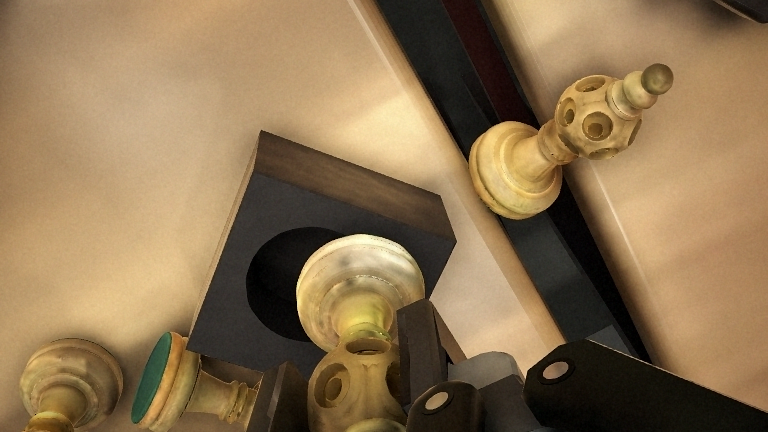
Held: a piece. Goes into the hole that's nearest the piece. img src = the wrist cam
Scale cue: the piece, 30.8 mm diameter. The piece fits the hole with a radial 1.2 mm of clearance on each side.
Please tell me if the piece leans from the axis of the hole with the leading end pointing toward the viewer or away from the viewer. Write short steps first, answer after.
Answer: Leading end at (360, 289)
50 mm back along its center line: (369, 421)
If it were straight, that would be at (374, 415)
The difference has a component of 5.9 px away from the viewer
At about 4.36 px/mm, that's 5.9 / 4.36 = 1.4 mm
Its back end leans asin(1.4 / 50) = 2° that way, so its leading end points toward the viewer
So: toward
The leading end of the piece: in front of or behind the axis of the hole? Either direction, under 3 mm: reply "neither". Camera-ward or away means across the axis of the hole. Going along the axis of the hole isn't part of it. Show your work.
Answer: Leading end at (360, 289), hole at (311, 286)
Gap along the axis ≈ 12.2 mm
Pushed straight in, it lands at (358, 266)
Its miss has a component of 16.7 px toward the viewer
Scale that way ≈ 3.48 px/mm
Offset = 16.7 / 3.48 = 4.8 mm
So: in front
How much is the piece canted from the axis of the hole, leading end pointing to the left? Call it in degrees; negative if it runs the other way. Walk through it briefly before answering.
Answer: Leading end at (360, 289)
50 mm back along its center line: (369, 421)
If it were straight, that would be at (374, 415)
The difference has a component of 5.3 px to the left
At about 5.29 px/mm, that's 5.3 / 5.29 = 1.0 mm
Its back end leans asin(1.0 / 50) = 1° that way, so its leading end points to the right
So: -1
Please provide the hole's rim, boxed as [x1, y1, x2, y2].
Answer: [245, 226, 375, 342]
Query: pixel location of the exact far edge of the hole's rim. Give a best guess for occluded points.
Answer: (314, 342)
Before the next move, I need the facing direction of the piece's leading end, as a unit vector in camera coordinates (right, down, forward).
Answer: [-0.06, -0.42, 0.91]
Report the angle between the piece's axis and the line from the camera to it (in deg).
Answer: 30°
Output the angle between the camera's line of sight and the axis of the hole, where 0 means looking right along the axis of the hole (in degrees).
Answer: 28°
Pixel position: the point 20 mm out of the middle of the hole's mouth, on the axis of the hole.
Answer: (310, 326)
